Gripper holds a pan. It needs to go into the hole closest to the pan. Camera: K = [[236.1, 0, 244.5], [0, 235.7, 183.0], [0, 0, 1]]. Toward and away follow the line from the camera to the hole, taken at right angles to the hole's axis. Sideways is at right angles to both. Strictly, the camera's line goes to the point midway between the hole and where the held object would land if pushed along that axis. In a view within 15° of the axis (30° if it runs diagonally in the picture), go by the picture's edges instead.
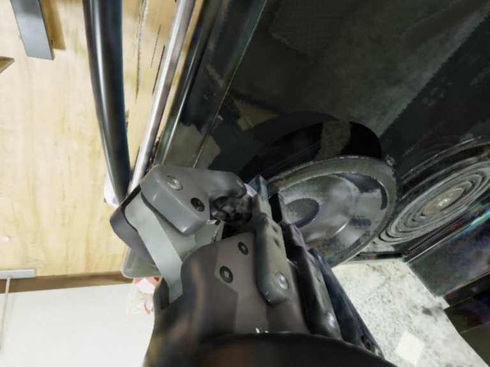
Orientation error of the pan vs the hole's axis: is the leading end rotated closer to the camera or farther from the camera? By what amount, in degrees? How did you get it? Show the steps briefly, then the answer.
If it were straight, the pan would be seen about 60° from end-on
It's seen about 55° from end-on
Its rear end leans 60 - 55 = 5° closer to the camera, so its leading end points farther from the camera
Answer: farther, 5°
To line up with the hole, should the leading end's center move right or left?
right
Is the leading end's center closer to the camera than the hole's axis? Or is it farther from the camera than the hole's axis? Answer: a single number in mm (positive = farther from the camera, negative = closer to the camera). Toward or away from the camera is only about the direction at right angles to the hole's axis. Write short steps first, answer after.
Leading end at (295,212), hole at (303,194)
Gap along the axis ≈ 7.5 mm
Pushed straight in, it lands at (292,206)
Its miss has a component of 5.4 px farther from the camera
Scale that way ≈ 0.5 px/mm
Offset = 5.4 / 0.5 = 10.8 mm
Answer: 10.8
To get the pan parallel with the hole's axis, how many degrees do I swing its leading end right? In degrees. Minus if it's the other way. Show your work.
Leading end at (295,212)
30 mm back along its center line: (307,234)
If it were straight, that would be at (308,235)
The difference has a component of 0.5 px left
At about 1.03 px/mm, that's 0.5 / 1.03 = 0.5 mm
Its rear end leans asin(0.5 / 30) = 1° that way, so its leading end points right
Answer: -1
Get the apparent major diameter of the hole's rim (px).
174 px
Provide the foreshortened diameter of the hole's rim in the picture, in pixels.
96 px
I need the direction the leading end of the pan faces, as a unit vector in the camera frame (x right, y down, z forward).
[-0.23, -0.65, 0.72]
